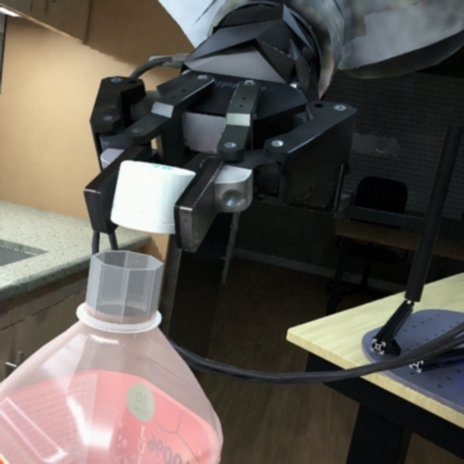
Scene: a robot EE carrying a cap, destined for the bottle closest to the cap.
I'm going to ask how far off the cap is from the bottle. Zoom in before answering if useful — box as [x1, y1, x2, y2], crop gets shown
[50, 140, 250, 340]
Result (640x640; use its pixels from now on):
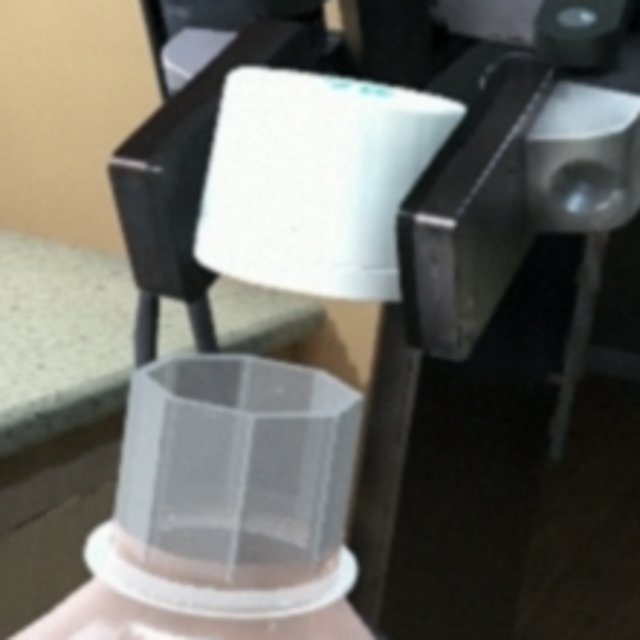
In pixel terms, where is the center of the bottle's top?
(249, 383)
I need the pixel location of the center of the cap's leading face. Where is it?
(325, 272)
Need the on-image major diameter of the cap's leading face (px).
261
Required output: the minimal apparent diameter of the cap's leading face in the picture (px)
47
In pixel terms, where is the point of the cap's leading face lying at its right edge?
(453, 289)
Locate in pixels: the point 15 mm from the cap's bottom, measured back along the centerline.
(342, 154)
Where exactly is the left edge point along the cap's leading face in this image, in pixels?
(193, 254)
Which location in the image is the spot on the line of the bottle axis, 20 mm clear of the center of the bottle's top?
(272, 220)
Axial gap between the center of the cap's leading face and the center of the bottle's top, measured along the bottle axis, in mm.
12.5 mm
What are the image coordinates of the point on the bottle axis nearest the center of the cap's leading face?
(264, 282)
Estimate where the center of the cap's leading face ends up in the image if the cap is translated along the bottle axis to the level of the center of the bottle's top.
(311, 367)
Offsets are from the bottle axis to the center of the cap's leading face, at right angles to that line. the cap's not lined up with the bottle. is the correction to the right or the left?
to the left
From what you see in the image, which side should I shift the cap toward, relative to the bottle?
The left
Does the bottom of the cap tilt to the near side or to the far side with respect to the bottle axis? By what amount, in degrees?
1 degree to the near side
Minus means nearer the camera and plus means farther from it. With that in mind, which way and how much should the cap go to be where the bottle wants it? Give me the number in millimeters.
-11.7 mm
